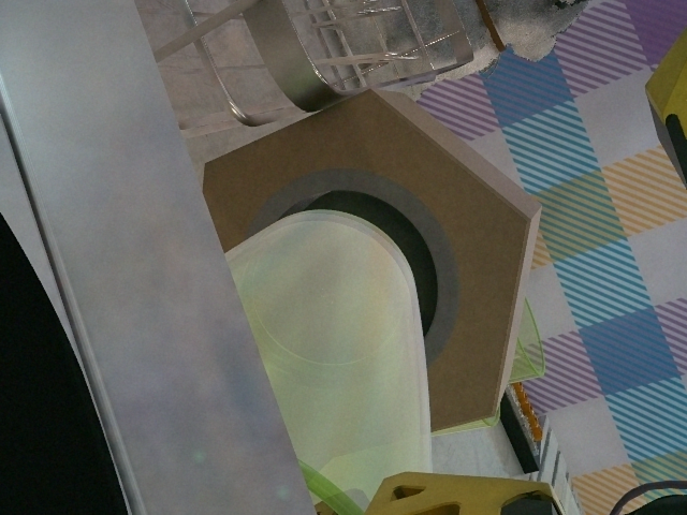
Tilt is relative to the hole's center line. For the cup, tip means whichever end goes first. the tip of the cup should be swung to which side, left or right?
right
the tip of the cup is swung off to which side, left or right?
left
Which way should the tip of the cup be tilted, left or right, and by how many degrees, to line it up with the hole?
Right, 9.1 degrees
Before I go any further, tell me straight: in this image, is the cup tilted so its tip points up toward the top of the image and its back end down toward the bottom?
Yes
